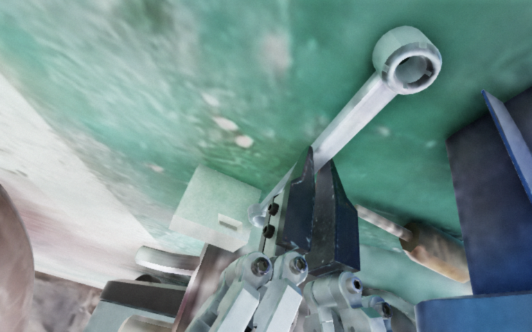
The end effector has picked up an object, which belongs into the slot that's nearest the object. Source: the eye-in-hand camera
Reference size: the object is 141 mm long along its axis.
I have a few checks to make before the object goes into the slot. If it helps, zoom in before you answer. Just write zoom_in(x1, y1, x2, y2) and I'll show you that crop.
zoom_in(200, 160, 310, 270)
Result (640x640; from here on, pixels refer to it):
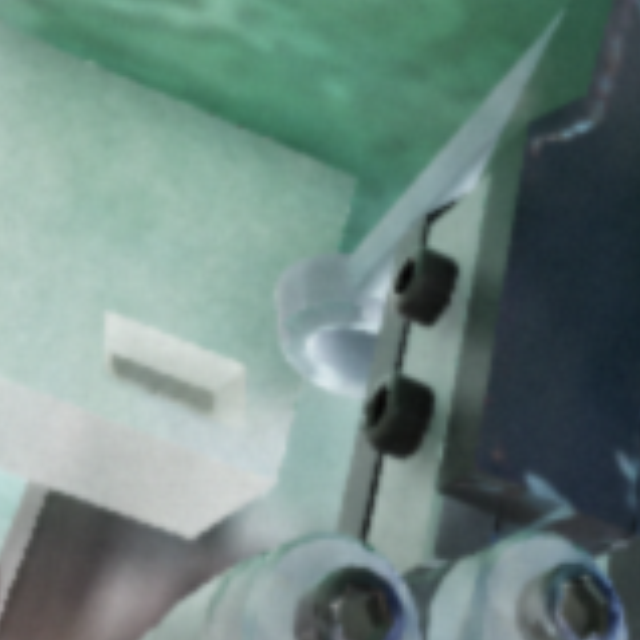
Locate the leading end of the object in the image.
(322, 366)
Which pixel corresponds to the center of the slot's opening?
(174, 371)
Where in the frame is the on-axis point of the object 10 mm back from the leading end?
(359, 328)
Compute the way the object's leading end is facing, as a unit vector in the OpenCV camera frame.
[-0.46, 0.60, 0.65]
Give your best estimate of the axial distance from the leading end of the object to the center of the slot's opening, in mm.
13.5
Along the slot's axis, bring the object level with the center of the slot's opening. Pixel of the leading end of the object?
(283, 397)
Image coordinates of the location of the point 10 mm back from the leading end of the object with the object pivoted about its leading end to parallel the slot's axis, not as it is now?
(354, 341)
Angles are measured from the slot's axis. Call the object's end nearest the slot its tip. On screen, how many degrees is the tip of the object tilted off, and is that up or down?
10°, down
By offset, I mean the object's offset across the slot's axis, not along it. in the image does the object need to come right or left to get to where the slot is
left
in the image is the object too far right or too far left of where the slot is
too far right
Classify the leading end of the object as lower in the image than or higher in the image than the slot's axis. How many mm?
1.5 mm lower
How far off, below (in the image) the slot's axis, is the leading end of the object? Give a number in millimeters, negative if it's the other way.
1.5
